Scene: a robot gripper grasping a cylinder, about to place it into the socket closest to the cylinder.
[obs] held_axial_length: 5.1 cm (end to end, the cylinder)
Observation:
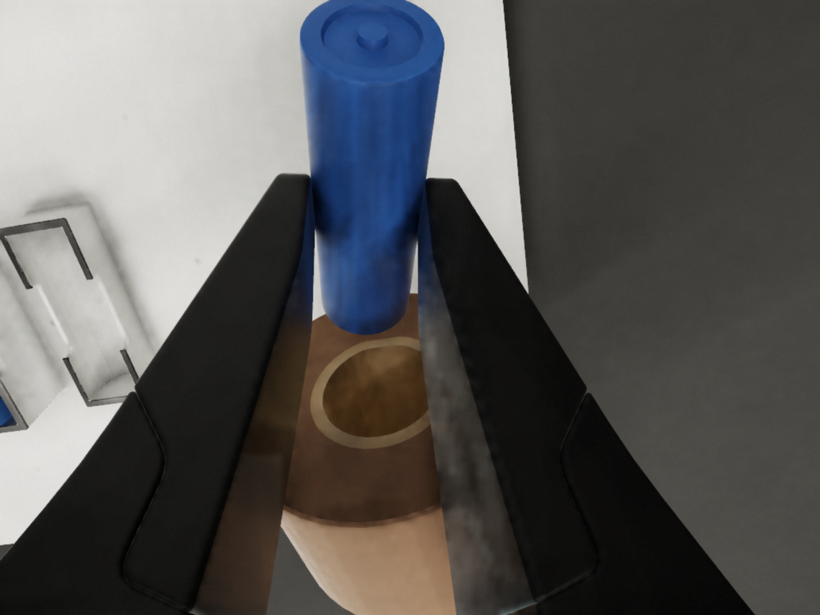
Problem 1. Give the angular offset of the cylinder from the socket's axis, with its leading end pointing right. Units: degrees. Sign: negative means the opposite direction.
-10
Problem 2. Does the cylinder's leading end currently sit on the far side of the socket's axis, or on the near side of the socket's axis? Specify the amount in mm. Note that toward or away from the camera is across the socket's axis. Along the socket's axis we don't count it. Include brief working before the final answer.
Leading end at (365, 300), socket at (380, 387)
Gap along the axis ≈ 12.5 mm
Pushed straight in, it lands at (381, 350)
Its miss has a component of 34.4 px to the far side
Scale that way ≈ 3.91 px/mm
Offset = 34.4 / 3.91 = 8.8 mm
So: 8.8 mm to the far side
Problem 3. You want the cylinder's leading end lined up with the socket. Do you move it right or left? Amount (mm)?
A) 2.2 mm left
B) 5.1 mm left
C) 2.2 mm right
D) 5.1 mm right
A
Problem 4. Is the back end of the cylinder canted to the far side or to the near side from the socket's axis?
Near side
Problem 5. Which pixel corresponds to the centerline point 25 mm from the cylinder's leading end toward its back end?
(368, 203)
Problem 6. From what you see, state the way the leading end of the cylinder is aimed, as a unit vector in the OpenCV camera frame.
[-0.08, 0.52, 0.85]
